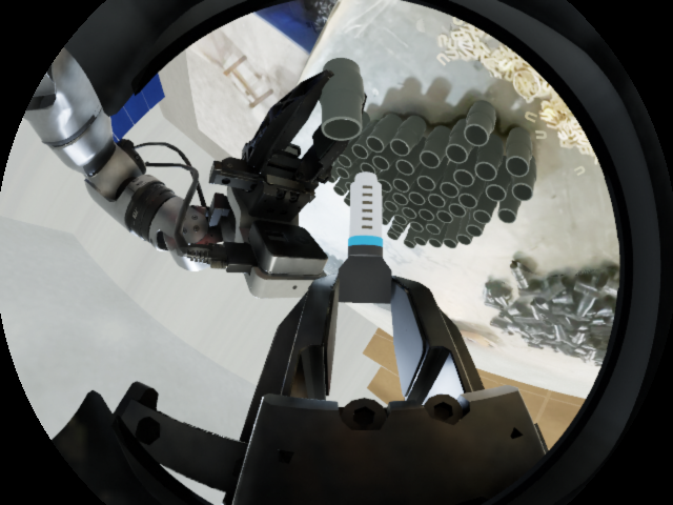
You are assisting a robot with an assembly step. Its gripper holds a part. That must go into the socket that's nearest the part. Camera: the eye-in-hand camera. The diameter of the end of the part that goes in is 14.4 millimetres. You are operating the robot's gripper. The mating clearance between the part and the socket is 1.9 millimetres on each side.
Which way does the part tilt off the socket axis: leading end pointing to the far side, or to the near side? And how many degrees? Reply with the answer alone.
far side, 1°
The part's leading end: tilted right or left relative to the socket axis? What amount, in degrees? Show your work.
Leading end at (366, 176)
50 mm back along its center line: (364, 284)
If it were straight, that would be at (368, 284)
The difference has a component of 4.1 px left
At about 2.31 px/mm, that's 4.1 / 2.31 = 1.8 mm
Its back end leans asin(1.8 / 50) = 2° that way, so its leading end points right
Final answer: right, 2°
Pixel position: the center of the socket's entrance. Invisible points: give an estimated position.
(341, 130)
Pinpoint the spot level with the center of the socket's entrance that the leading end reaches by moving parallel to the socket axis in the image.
(363, 131)
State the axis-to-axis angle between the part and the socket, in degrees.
2°
